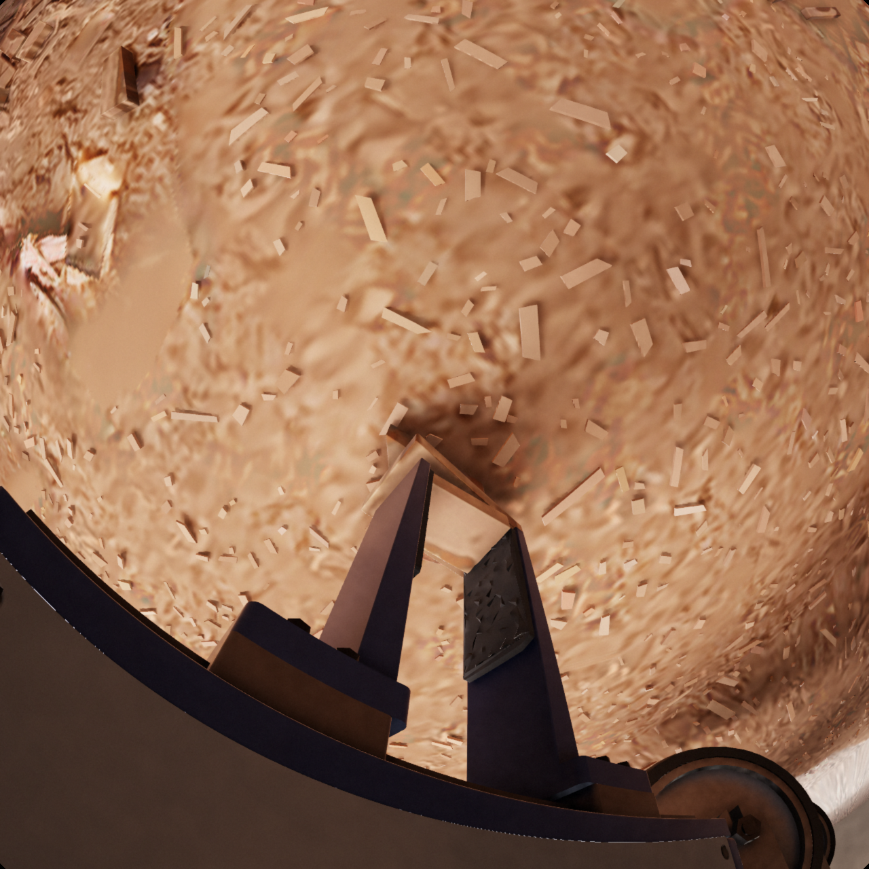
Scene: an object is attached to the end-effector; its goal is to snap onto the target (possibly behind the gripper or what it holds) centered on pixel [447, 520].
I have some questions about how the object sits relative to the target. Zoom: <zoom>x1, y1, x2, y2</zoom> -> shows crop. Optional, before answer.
<zoom>310, 360, 590, 640</zoom>
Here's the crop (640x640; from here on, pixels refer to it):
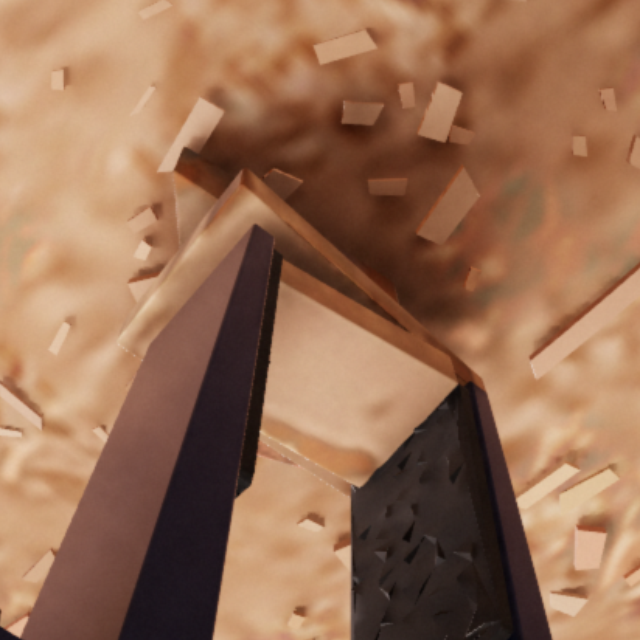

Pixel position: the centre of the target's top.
[312, 365]

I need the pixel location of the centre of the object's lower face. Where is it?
[319, 360]

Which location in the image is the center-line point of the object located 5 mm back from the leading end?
[320, 376]

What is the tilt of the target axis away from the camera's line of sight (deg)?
29°

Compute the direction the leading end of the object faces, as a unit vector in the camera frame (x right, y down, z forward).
[0.01, -0.30, 0.95]

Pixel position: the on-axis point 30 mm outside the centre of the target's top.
[314, 477]

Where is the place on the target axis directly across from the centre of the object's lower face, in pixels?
[313, 375]

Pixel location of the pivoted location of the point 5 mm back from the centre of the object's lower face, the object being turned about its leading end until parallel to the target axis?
[320, 376]

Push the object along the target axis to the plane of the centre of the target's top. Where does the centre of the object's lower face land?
[319, 351]

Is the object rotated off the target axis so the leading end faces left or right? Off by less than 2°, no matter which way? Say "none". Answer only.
none

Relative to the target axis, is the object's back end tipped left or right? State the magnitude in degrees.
0°

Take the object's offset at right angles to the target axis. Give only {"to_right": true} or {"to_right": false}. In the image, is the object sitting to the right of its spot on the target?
{"to_right": true}

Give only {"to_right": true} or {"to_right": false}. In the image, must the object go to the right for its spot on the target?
{"to_right": false}

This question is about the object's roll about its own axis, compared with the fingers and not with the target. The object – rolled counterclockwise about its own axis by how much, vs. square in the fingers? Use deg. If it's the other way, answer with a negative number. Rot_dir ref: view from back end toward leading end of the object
4

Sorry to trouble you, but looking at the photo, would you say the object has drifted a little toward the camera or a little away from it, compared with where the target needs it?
toward

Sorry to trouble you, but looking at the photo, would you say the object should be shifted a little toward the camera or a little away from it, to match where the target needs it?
away

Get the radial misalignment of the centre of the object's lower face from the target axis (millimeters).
2.8 mm
